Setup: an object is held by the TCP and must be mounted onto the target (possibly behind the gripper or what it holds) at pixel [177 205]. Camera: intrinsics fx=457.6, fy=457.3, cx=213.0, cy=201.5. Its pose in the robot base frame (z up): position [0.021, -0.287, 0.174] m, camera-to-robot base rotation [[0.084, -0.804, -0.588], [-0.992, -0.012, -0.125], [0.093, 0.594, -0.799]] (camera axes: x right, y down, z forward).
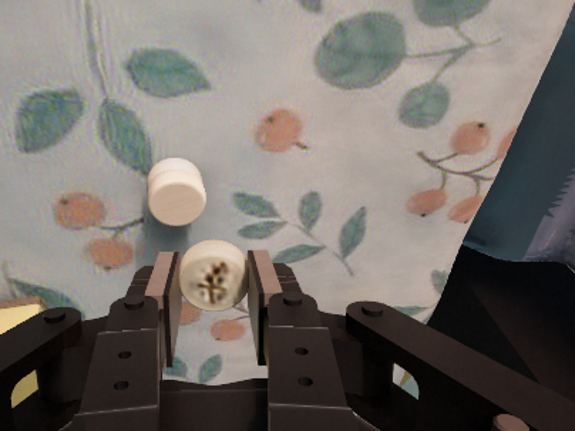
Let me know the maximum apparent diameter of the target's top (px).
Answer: 57 px
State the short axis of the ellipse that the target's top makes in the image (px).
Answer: 45 px
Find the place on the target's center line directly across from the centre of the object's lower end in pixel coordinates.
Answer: [180, 269]
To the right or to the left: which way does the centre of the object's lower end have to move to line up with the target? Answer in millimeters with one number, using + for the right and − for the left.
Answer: -11.9
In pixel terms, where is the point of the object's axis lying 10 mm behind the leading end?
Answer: [213, 284]
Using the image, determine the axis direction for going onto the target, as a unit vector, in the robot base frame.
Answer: [0.00, 0.00, -1.00]
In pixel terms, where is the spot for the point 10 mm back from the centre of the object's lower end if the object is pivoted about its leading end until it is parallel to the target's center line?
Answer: [216, 289]
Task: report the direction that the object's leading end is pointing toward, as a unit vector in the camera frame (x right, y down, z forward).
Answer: [0.01, -0.42, 0.91]
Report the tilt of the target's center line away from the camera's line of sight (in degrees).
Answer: 37°
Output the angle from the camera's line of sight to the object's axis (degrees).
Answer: 33°
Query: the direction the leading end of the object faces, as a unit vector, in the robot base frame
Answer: [-0.20, -0.11, -0.97]
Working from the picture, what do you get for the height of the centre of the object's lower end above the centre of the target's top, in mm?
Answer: 37.8 mm
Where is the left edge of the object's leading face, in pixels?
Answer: [180, 269]
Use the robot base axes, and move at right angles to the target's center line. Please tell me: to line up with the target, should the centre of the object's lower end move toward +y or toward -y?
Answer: +y
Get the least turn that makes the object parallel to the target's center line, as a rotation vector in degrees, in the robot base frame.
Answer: [7, -11, 0]
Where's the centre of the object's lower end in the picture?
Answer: [214, 267]
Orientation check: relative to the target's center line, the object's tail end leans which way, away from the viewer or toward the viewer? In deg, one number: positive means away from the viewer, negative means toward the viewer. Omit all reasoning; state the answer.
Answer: -12
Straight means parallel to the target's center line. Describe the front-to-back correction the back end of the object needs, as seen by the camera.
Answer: Leaning away from the camera
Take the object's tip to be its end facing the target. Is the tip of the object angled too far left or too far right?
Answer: Too far right
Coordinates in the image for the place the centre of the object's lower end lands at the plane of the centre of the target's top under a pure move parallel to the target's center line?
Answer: [205, 204]
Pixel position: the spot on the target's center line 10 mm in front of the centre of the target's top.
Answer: [177, 220]
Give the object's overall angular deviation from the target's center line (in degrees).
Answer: 13°
